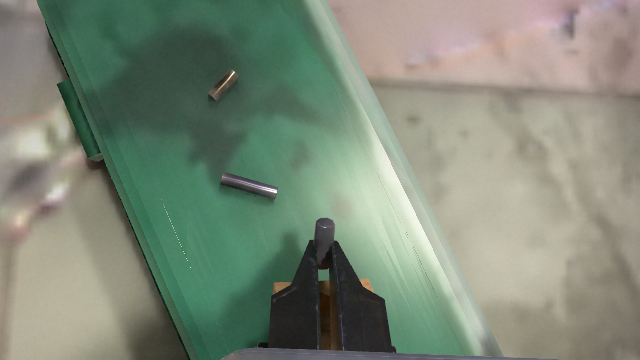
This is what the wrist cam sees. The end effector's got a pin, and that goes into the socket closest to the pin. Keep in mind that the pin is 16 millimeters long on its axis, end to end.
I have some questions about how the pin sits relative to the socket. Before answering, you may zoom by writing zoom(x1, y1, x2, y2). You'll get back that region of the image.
zoom(240, 190, 400, 350)
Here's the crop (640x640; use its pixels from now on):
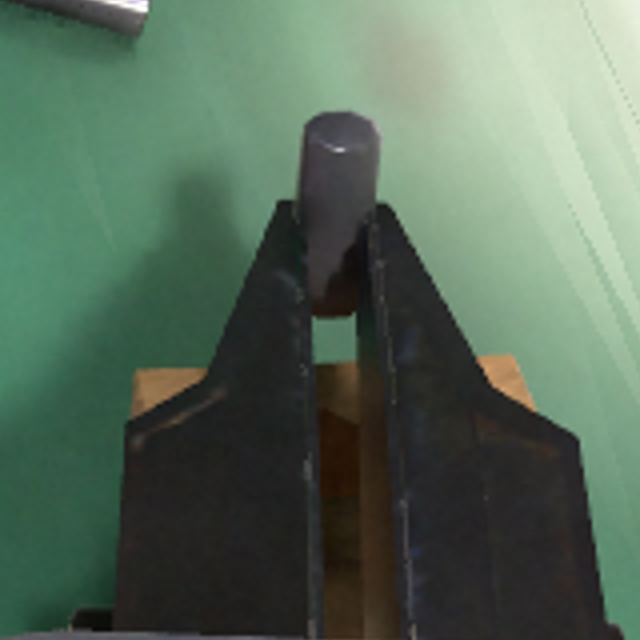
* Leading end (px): (325, 297)
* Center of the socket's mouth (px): (307, 453)
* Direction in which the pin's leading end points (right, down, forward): [-0.08, 0.84, 0.53]
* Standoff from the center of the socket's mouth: 8.3 mm
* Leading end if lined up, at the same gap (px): (317, 360)
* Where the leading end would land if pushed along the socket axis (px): (316, 387)

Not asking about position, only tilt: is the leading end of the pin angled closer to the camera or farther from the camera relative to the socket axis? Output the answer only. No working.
Farther

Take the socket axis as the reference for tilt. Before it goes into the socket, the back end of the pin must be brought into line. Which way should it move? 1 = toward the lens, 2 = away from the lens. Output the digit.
2

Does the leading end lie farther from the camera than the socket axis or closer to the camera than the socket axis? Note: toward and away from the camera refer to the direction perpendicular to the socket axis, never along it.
Farther

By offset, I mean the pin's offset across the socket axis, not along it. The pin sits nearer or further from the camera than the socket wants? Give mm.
Further, 8.2 mm.
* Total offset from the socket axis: 8.2 mm
